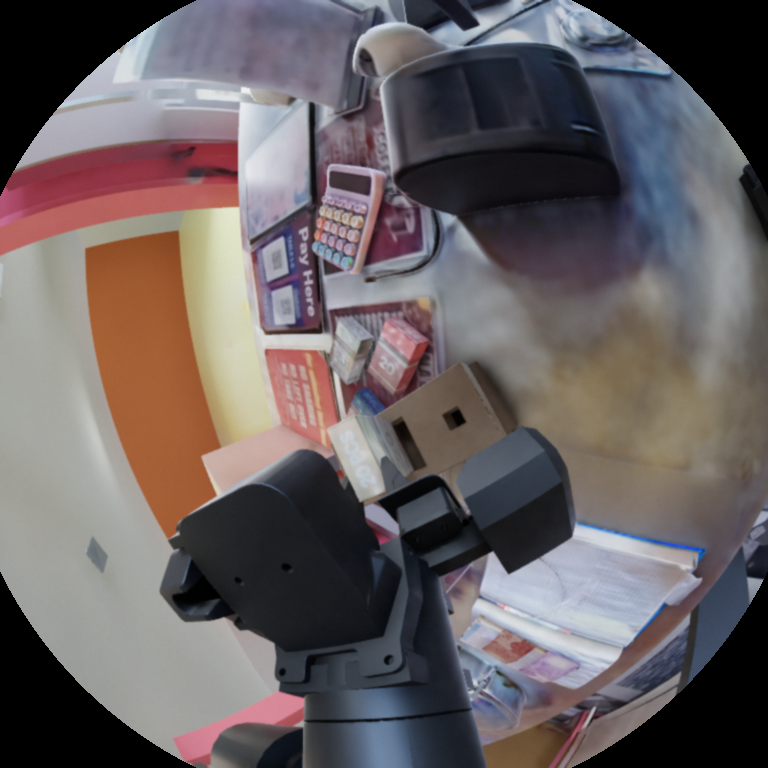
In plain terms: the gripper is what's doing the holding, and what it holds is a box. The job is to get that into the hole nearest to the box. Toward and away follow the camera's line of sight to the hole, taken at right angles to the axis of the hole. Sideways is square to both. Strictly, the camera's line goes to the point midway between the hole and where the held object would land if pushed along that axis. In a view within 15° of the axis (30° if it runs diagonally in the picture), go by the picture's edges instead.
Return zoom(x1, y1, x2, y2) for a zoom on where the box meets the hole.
zoom(290, 320, 470, 500)
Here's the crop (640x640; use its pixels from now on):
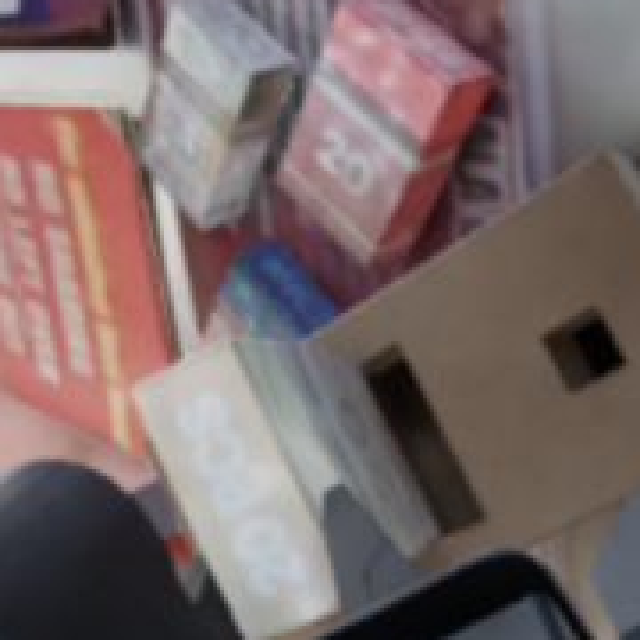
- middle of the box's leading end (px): x=357, y=460
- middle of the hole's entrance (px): x=407, y=448
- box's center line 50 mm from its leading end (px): x=297, y=478
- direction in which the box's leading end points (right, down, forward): [0.28, 0.14, 0.95]
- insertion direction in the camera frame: [0.49, 0.05, 0.87]
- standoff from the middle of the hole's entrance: 24.9 mm
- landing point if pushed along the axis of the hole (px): x=399, y=448
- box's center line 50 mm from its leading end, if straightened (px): x=249, y=491
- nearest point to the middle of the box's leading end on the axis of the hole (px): x=365, y=461
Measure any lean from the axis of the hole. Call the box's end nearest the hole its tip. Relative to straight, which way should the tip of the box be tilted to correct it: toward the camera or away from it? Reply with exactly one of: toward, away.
toward
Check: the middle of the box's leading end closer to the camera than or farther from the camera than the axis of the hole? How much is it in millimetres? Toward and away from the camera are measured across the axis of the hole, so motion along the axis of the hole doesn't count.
farther, 2.4 mm
